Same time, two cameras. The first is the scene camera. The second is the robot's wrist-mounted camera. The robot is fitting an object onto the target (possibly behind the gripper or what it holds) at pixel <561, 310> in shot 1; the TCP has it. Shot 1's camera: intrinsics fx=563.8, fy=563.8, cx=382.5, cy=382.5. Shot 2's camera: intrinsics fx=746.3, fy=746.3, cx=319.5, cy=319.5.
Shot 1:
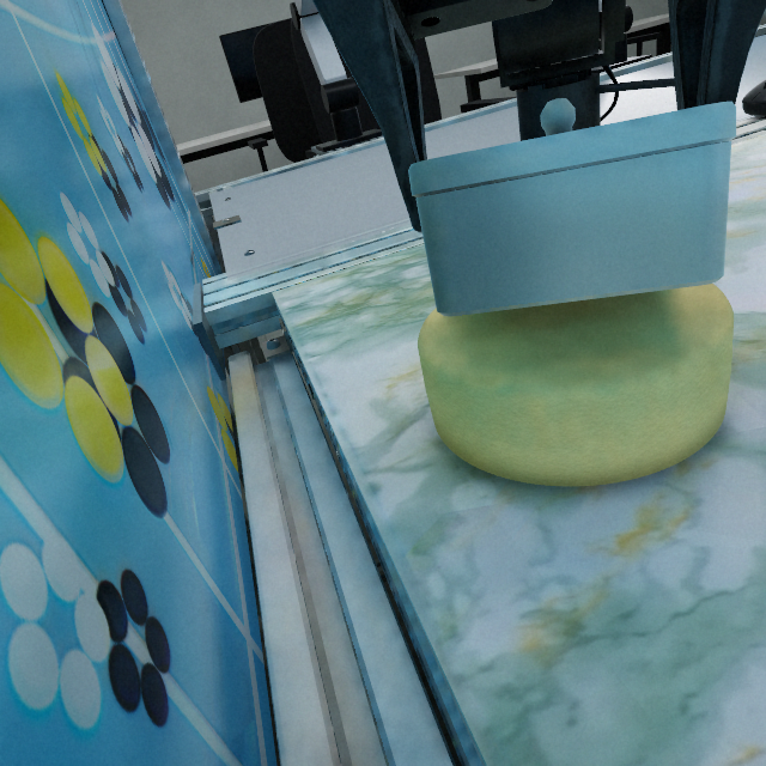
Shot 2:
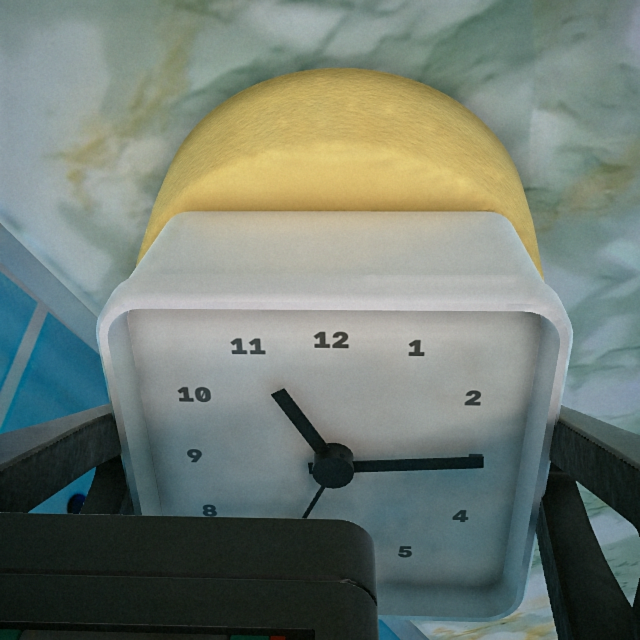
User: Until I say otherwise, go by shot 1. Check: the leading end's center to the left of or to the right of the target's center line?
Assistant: Right

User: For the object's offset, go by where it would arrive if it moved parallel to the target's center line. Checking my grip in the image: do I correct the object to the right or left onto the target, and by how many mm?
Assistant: Left, 0.9 mm

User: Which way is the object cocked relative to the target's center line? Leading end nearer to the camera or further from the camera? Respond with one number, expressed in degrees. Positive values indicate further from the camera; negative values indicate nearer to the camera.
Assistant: -13.5

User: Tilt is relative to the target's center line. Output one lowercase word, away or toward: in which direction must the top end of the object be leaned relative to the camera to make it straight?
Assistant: toward

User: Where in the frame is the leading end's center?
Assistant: (561,282)

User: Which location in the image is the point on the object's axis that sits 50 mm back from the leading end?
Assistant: (549,121)

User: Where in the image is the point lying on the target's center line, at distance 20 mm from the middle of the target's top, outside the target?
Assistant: (556,254)

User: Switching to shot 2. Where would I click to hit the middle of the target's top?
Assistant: (336,324)

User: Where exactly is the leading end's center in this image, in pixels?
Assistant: (338,357)

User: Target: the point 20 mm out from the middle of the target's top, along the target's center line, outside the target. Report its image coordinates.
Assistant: (333,385)

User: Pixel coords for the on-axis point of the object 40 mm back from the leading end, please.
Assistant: (333,472)

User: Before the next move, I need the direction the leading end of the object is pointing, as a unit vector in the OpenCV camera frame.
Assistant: [0.05, -0.52, 0.86]

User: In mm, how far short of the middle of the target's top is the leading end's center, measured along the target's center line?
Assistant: 10.5 mm

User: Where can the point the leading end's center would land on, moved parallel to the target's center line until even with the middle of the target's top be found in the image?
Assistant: (340,326)

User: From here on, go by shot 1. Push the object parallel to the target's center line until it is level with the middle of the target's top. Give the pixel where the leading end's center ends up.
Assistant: (564,310)
